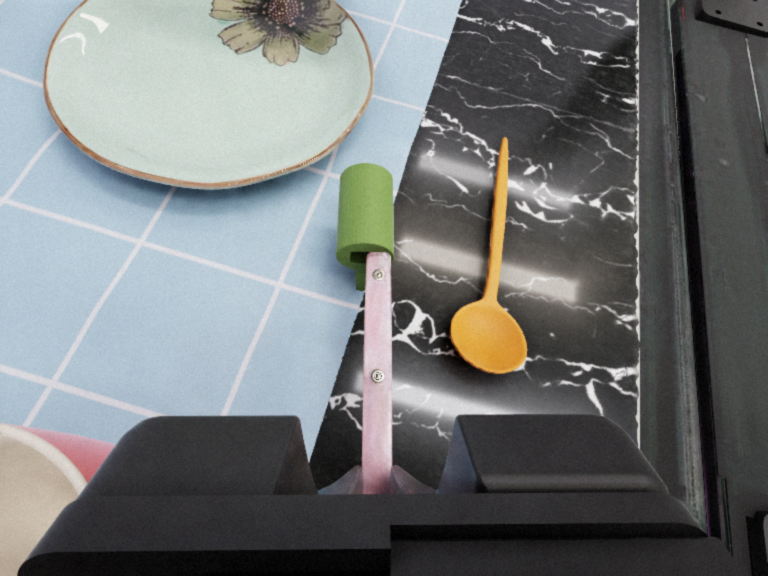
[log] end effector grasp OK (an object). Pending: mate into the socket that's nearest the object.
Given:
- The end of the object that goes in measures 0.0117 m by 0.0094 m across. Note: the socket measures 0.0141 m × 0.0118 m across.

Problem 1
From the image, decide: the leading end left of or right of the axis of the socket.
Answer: Right
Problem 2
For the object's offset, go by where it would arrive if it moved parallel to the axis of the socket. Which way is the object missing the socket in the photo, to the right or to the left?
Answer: It's missing it to the right.
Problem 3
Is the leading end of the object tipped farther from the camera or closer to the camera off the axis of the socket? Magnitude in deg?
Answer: 0°
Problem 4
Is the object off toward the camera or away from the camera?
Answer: toward the camera
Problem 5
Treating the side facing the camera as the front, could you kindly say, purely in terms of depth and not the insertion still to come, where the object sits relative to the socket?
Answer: In front of it
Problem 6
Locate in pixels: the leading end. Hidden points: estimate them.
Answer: (378, 255)
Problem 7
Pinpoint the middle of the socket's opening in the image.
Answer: (365, 257)
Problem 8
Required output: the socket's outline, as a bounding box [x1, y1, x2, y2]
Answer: [350, 251, 380, 263]
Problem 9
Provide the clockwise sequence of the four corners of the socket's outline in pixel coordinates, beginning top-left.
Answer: (350, 251), (380, 252), (378, 263), (350, 262)
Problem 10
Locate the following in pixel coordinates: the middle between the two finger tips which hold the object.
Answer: (375, 475)
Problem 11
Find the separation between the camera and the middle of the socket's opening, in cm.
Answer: 19.8 cm
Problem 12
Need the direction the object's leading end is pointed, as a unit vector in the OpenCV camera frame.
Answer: [0.00, -0.91, 0.41]
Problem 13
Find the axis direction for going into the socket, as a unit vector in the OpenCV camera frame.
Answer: [0.00, -0.91, 0.41]
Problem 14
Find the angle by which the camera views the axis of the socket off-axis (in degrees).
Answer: 62°
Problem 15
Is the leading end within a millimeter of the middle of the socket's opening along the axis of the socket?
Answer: Yes
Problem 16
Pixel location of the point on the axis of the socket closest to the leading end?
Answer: (365, 258)
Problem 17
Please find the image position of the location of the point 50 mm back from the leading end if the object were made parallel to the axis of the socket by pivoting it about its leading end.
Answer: (377, 359)
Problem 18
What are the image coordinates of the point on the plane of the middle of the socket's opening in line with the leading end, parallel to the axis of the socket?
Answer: (378, 254)
